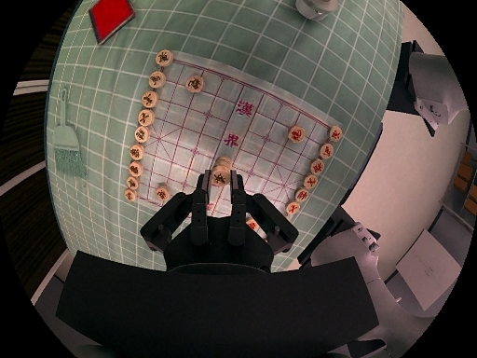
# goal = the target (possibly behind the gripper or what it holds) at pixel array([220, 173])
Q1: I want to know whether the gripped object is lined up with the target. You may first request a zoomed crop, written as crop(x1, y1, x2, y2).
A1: crop(180, 110, 280, 210)
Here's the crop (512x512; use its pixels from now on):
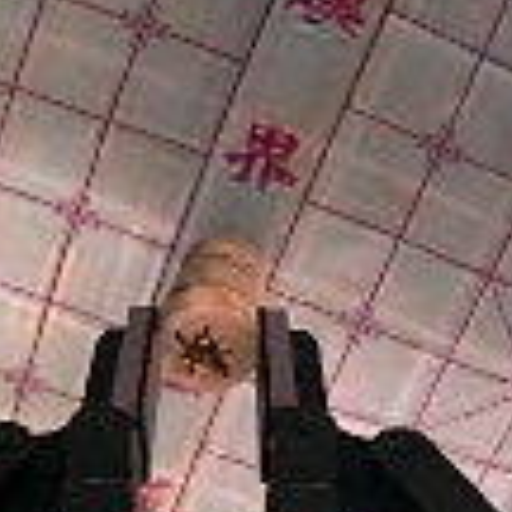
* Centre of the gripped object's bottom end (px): (208, 327)
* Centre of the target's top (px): (209, 324)
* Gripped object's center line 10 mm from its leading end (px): (207, 353)
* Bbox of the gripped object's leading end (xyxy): [157, 283, 260, 369]
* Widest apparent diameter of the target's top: 100 px
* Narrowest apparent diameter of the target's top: 93 px
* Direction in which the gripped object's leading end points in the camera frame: [-0.06, -0.60, 0.80]
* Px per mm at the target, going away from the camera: 3.8
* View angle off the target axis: 22°

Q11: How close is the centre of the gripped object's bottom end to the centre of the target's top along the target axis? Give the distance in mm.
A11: Can't tell exactly at this size: probably 0 to 20 mm. A closer look would settle it.
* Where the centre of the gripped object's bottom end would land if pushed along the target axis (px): (210, 318)

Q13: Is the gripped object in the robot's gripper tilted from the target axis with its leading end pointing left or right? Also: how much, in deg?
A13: Can't tell exactly from this view: probably between 27° left and 1° right. I'd look again from closer, or from another side.

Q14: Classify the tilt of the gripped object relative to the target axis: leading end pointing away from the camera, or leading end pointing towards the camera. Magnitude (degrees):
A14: Hard to tell from this view: somewhere between 31° towards and 2° towards. A closer look or another angle would help.

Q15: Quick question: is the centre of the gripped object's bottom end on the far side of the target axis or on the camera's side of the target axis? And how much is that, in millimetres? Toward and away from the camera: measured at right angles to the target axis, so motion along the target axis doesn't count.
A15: 2 mm to the camera's side
